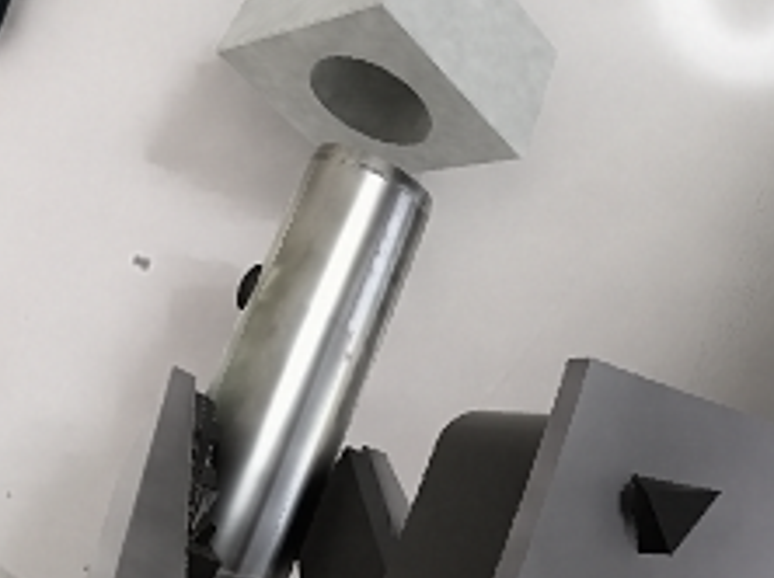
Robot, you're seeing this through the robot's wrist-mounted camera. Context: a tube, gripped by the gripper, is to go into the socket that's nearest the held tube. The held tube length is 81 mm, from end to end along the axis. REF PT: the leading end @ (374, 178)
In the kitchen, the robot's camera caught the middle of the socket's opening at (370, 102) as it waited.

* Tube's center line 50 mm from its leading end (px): (251, 457)
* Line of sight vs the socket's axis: 58°
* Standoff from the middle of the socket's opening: 14 mm
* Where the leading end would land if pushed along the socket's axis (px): (403, 111)
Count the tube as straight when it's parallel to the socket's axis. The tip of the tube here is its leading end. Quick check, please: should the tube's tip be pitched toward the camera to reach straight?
No
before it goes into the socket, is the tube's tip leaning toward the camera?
yes
